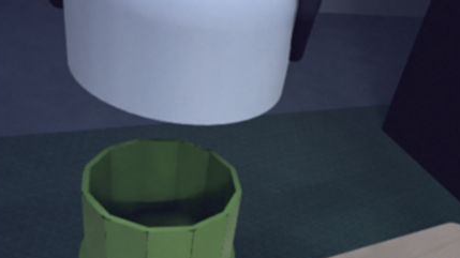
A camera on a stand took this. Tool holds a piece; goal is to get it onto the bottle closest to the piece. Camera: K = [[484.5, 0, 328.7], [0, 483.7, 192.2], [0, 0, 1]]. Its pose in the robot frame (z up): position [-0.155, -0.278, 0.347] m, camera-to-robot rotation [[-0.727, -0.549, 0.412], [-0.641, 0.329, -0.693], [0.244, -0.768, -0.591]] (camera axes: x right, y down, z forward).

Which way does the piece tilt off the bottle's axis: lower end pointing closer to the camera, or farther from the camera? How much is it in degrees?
Farther, 1°
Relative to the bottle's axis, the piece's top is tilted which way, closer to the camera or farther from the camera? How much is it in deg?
Closer, 1°
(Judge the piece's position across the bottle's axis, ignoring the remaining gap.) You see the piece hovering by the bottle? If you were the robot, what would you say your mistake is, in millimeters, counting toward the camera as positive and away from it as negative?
-1.3 mm
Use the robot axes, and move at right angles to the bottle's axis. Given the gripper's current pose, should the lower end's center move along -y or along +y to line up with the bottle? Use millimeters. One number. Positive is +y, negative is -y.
2.5
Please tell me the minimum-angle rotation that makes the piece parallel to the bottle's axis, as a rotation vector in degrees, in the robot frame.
[1, 1, 0]
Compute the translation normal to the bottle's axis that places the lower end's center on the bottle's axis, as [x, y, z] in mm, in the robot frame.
[0.3, 2.5, 0.0]
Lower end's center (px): (182, 68)
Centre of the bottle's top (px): (165, 180)
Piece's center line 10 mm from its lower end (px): (185, 23)
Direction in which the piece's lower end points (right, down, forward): [-0.25, 0.76, 0.61]
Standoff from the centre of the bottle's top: 29.6 mm
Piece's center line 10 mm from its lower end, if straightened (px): (185, 23)
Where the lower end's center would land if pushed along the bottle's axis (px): (174, 177)
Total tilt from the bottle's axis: 1°
